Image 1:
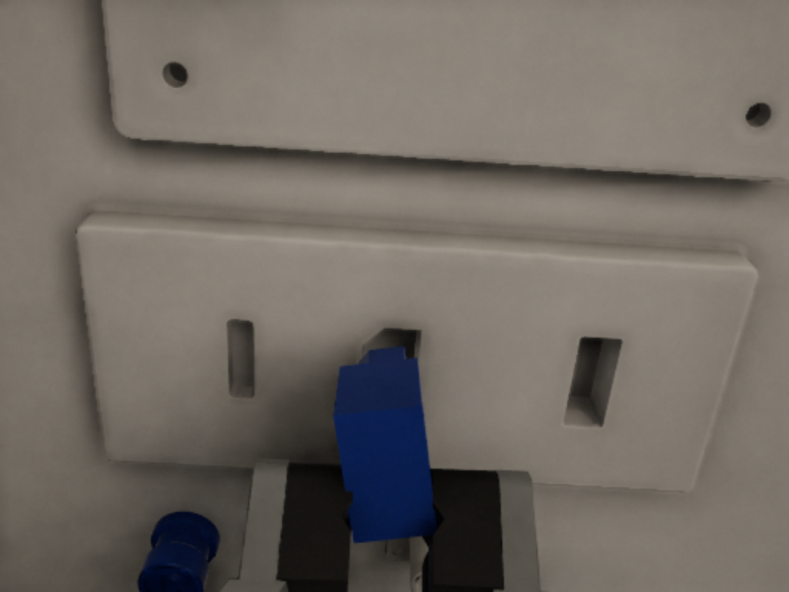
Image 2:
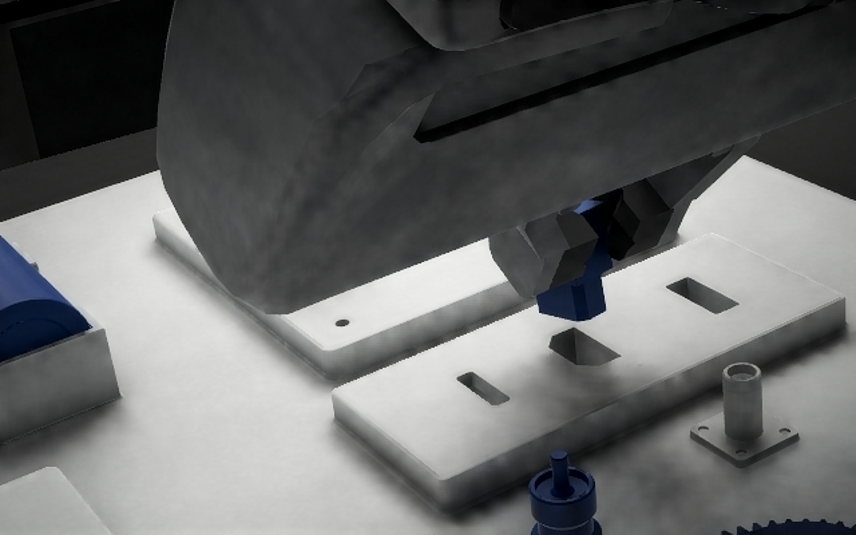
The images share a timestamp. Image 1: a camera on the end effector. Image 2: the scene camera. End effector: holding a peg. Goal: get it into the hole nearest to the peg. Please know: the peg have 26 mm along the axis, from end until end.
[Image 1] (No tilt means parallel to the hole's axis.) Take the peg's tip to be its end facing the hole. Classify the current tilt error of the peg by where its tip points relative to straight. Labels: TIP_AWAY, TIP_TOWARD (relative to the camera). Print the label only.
TIP_AWAY
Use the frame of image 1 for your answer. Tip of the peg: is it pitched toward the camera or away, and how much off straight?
Away, 7.8°
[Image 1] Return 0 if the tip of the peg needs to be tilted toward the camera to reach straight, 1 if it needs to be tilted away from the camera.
0
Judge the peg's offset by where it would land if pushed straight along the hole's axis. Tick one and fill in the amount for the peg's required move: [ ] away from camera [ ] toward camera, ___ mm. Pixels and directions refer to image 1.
Away from camera, 2 mm
